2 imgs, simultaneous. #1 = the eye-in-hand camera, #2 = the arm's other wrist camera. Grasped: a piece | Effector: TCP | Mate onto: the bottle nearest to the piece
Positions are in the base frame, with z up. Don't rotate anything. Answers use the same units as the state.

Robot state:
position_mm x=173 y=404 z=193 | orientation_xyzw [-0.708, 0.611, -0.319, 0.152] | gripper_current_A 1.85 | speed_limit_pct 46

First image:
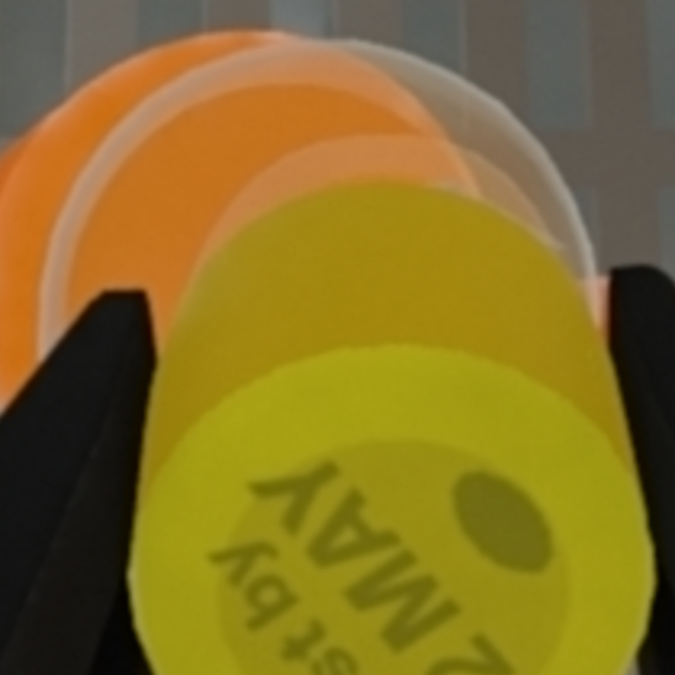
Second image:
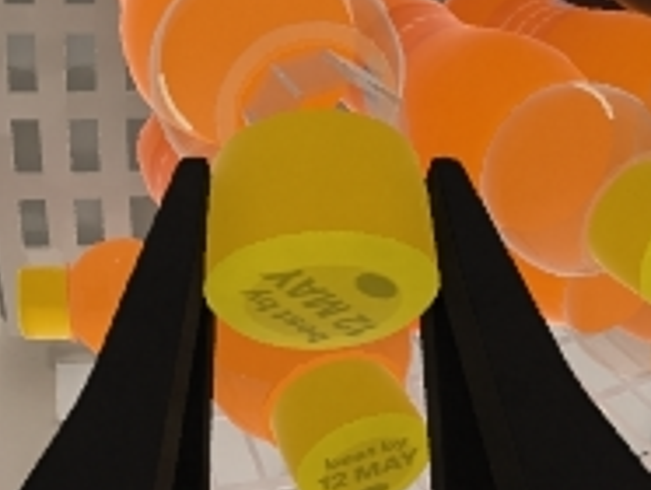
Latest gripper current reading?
1.85 A
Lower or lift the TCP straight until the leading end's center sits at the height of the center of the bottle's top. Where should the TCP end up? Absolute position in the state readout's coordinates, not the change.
x=173 y=404 z=185
